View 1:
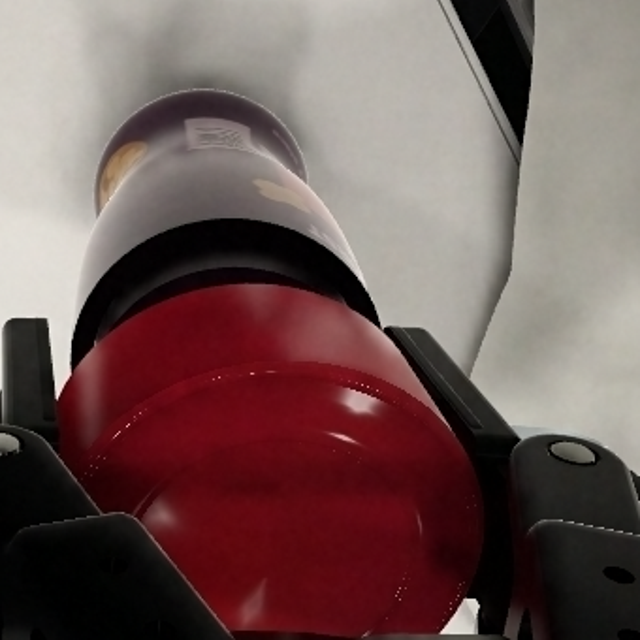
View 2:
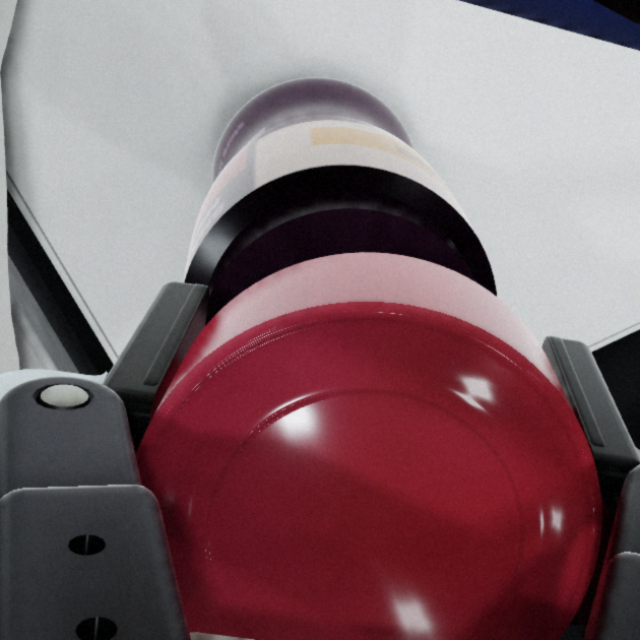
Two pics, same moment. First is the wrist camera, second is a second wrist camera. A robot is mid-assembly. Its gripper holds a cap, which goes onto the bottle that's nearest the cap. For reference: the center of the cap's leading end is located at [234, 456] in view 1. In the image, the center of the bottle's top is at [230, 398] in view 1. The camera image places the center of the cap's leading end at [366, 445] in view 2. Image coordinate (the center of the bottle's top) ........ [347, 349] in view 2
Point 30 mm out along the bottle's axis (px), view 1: [246, 507]
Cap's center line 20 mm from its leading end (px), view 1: [264, 550]
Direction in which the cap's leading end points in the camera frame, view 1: [-0.02, -0.42, 0.91]
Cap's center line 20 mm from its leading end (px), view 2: [365, 527]
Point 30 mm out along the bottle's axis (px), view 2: [365, 450]
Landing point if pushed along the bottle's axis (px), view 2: [352, 370]
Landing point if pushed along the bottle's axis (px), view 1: [223, 379]
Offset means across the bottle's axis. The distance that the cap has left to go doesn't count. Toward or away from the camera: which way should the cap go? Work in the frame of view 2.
Toward the camera
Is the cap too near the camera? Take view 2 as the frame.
No
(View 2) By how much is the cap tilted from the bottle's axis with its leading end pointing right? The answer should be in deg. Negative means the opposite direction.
5
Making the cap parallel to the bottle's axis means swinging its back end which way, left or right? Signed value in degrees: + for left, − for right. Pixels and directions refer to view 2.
-5
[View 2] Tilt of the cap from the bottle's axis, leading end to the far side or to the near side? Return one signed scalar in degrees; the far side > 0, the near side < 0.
4
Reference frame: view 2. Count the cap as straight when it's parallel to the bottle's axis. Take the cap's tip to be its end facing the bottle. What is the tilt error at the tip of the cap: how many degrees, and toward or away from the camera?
4° away from the camera
